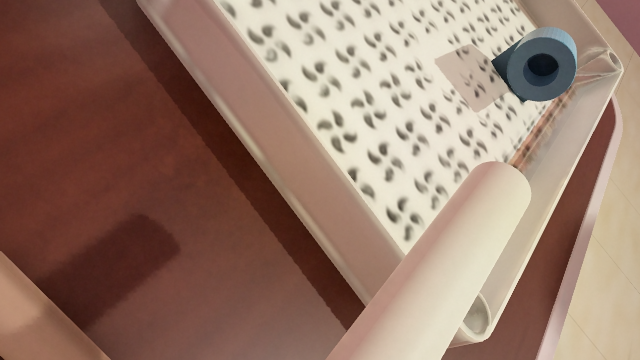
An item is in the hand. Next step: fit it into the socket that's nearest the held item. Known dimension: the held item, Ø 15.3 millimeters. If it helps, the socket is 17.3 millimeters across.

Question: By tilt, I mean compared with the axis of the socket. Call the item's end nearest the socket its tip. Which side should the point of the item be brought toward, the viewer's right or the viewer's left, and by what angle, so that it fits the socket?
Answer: The viewer's left, 10°
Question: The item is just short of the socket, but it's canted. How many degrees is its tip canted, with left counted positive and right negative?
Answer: -10°
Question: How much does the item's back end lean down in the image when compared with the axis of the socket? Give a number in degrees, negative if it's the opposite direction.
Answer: 11
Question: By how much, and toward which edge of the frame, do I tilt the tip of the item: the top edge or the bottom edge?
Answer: 11° toward the bottom edge
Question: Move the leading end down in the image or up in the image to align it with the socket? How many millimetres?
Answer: down, 3 mm
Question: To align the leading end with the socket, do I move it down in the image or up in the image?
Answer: down
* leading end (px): (498, 189)
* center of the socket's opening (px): (540, 70)
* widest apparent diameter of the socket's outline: 36 px
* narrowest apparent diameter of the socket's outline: 33 px
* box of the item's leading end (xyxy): [467, 161, 531, 216]
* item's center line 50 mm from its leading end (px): (404, 329)
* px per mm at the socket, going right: 2.1
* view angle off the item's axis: 36°
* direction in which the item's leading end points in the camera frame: [0.56, -0.49, 0.67]
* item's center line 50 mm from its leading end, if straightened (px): (459, 304)
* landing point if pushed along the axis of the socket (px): (540, 64)
